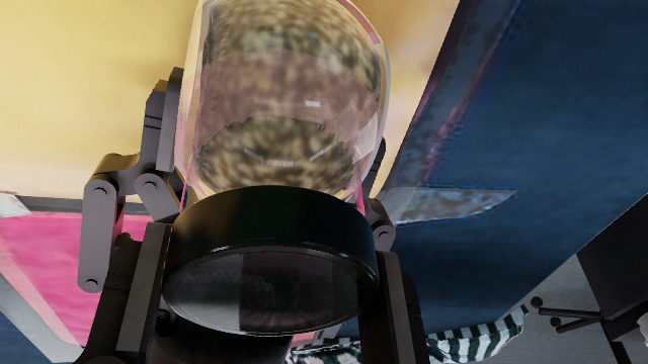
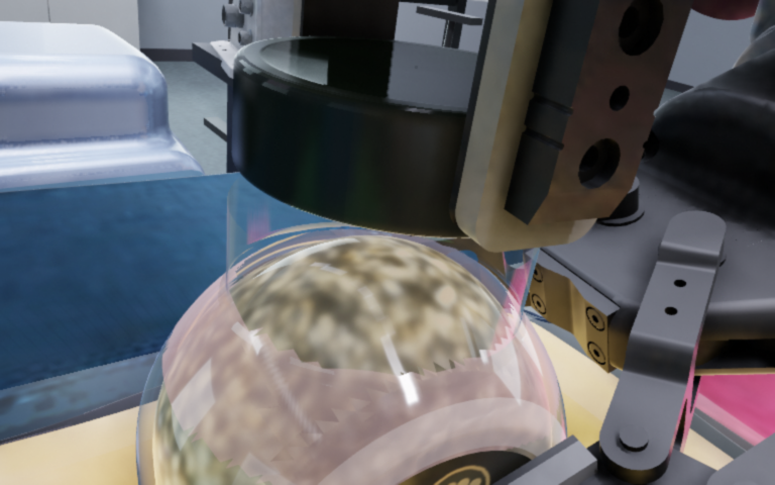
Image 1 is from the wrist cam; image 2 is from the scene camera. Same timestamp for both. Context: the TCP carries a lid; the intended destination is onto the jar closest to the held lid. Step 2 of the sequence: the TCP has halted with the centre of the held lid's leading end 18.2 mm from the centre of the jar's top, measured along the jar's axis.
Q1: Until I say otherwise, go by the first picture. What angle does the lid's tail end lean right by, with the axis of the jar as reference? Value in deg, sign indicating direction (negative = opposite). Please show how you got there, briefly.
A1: Leading end at x=273, y=245
10 mm back along its center line: x=273, y=273
If it were straight, that would be at x=272, y=274
The difference has a component of 0.4 px right
At about 3.24 px/mm, that's 0.4 / 3.24 = 0.1 mm
Its tail end leans asin(0.1 / 10) = 1° that way, so its leading end points left
Answer: 1
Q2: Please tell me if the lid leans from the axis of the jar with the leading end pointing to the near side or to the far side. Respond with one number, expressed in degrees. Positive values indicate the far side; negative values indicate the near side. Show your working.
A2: If it were straight, the lid would be seen about 60° from end-on
It's seen about 59° from end-on
Its tail end leans 60 - 59 = 1° to the near side, so its leading end points to the far side
Answer: 1
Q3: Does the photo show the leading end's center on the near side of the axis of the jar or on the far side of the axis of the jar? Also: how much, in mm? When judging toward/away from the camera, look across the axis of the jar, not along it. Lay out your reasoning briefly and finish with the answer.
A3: The first picture: leading end at x=273, y=245, jar at x=274, y=195
The second picture: leading end at x=406, y=164, jar at x=382, y=252
Let g be the gap along the axis, d the offset away from the first picture's camera, and s the offset to the right in the first picture
s ≈ 0.3 mm
In the first picture it looks 16.5 mm out along the axis: 0.8 g + 0.6 d = 16.5
In the second picture it looks 2.3 mm across the axis (right is positive): 0.75 d - 0.66 s = 2.3
Solving: g = 18.1 mm, d = 3.3 mm
Answer: Far side, 3.3 mm
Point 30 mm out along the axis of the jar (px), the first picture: x=271, y=274
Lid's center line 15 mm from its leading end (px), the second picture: x=417, y=85
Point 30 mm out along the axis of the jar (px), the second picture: x=403, y=104
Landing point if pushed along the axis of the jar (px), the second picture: x=393, y=248
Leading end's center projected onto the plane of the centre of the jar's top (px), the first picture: x=275, y=200
